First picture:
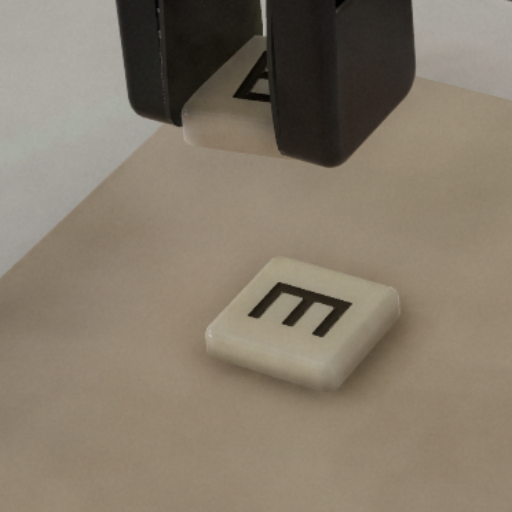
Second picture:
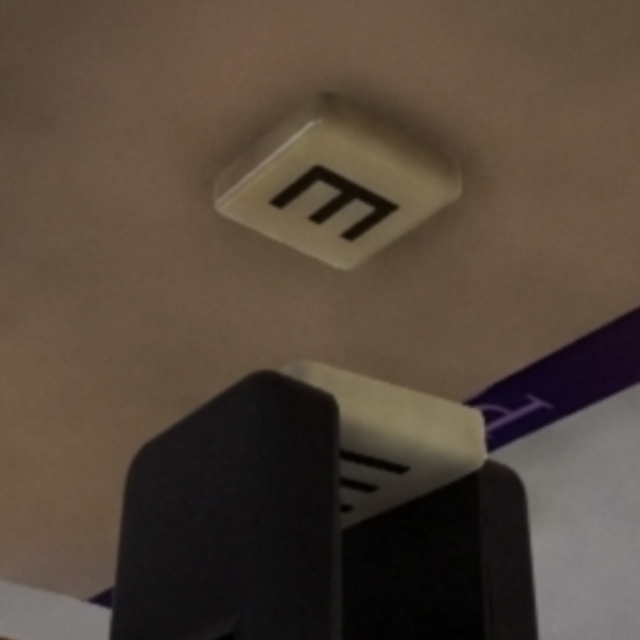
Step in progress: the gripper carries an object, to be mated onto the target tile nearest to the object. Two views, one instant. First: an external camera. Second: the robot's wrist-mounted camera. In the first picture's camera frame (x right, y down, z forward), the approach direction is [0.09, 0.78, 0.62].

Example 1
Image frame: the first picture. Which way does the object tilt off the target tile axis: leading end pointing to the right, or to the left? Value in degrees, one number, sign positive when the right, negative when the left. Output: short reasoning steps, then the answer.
Leading end at (281, 113)
10 mm back along its center line: (275, 43)
If it were straight, that would be at (276, 43)
The difference has a component of 1.1 px to the left
At about 8.31 px/mm, that's 1.1 / 8.31 = 0.1 mm
Its rear end leans asin(0.1 / 10) = 1° that way, so its leading end points to the right
Final answer: 1
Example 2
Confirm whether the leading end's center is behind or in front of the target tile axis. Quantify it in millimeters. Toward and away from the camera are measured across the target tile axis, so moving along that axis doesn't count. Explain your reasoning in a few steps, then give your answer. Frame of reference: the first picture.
The first picture: leading end at (281, 113), target tile at (302, 308)
The second picture: leading end at (338, 429), target tile at (337, 203)
Let g be the gap along the axis, d the offset away from the first picture's camera, and s the offset to the right in the first picture
s ≈ -0.6 mm
In the first picture it looks 24.1 mm out along the axis: 0.8 g + 0.6 d = 24.1
In the second picture it looks 20.0 mm out along the axis: 0.8 g - 0.6 d + 0.08 s = 20.0
Solving: g = 27.6 mm, d = 3.4 mm
Final answer: 3.4 mm behind
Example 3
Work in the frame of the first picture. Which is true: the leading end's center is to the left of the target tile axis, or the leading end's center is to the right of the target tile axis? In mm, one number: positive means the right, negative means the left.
-0.6
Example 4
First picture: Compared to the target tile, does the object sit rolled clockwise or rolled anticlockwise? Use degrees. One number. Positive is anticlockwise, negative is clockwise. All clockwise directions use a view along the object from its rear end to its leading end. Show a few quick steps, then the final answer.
Across its leading end, its midline runs from (209, 103) to (355, 123)
Matched to the target tile, that would run from (215, 96) to (350, 130)
So it's rolled about 10° anticlockwise
Final answer: 10
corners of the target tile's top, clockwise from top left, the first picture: (275, 249), (404, 286), (330, 371), (198, 330)
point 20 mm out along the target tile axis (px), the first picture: (292, 179)
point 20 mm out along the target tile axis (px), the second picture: (339, 373)
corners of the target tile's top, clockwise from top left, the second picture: (205, 212), (323, 115), (470, 195), (348, 277)
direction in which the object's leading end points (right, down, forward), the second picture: [0.00, -0.84, 0.55]
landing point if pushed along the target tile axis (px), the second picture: (335, 183)
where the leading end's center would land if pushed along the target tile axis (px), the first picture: (295, 293)
